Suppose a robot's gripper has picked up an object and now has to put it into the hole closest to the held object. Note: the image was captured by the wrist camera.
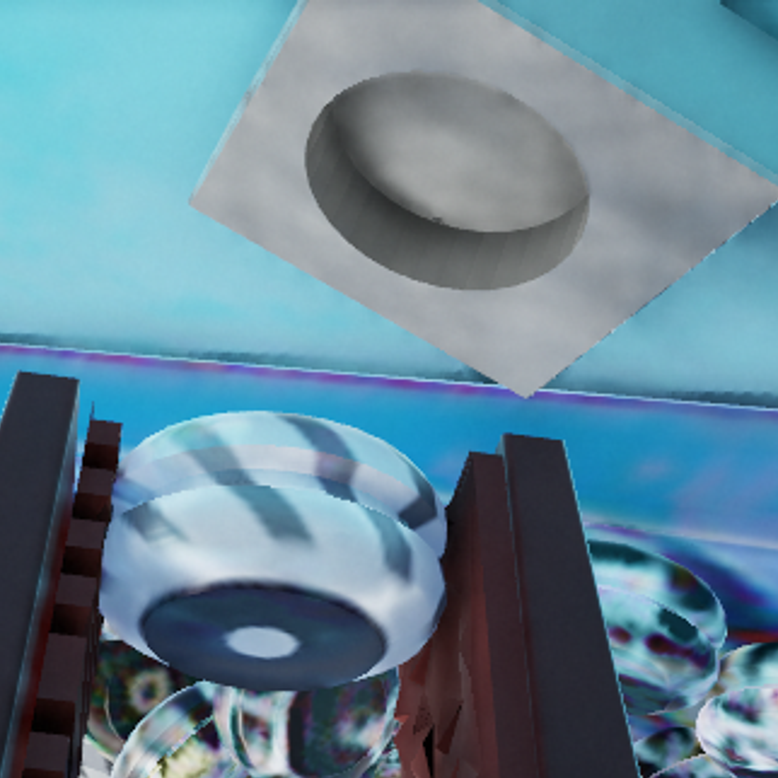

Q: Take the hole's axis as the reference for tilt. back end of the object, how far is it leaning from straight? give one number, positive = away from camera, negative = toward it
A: -3°
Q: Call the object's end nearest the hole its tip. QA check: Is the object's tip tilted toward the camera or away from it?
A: The tip is tilted 3° away from the camera.
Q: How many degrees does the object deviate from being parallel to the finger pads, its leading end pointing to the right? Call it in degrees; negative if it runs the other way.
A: 0
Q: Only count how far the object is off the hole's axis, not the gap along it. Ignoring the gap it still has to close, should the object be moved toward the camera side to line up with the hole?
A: No
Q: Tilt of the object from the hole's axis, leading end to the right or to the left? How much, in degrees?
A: Left, 15 degrees
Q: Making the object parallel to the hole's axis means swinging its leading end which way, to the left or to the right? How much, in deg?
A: Right, 15 degrees
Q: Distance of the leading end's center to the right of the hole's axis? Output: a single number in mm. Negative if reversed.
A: -3.3
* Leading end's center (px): (275, 479)
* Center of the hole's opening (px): (442, 189)
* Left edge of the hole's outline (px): (307, 137)
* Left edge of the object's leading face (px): (128, 455)
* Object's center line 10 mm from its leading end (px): (264, 614)
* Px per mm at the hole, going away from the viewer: 8.9
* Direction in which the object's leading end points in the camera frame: [0.09, -0.84, 0.53]
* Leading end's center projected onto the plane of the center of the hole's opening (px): (412, 152)
